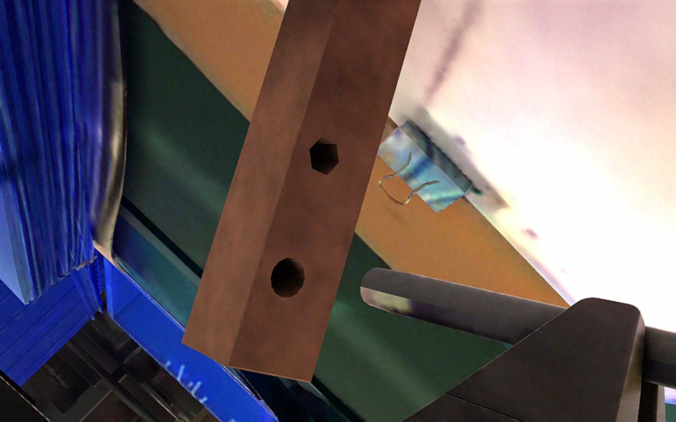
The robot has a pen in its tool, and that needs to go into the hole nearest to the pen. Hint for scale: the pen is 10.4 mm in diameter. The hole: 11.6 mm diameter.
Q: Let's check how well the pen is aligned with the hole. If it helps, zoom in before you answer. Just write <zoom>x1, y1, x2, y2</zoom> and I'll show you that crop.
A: <zoom>200, 100, 520, 420</zoom>
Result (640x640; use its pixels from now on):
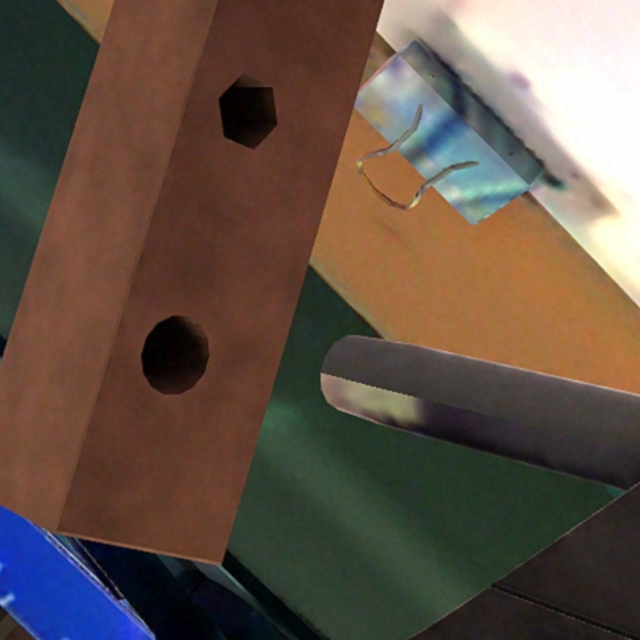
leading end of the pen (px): (342, 371)
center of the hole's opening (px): (175, 355)
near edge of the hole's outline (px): (142, 346)
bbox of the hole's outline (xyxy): [141, 315, 209, 394]
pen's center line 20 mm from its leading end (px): (459, 400)
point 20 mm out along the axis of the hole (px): (258, 377)
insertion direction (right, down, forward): [-0.60, -0.07, 0.80]
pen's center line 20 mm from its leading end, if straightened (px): (453, 398)
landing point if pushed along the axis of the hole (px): (199, 335)
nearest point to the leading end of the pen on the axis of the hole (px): (316, 394)

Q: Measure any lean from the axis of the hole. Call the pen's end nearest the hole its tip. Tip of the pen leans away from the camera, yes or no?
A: No

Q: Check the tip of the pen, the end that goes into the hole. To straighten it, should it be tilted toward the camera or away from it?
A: Away from it

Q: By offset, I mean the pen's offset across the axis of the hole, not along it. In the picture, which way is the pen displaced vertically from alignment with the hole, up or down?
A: Up

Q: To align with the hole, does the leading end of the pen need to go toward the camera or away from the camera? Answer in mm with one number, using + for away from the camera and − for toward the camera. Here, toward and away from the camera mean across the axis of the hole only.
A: -3.1

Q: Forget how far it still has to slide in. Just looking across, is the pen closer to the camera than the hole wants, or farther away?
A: farther away
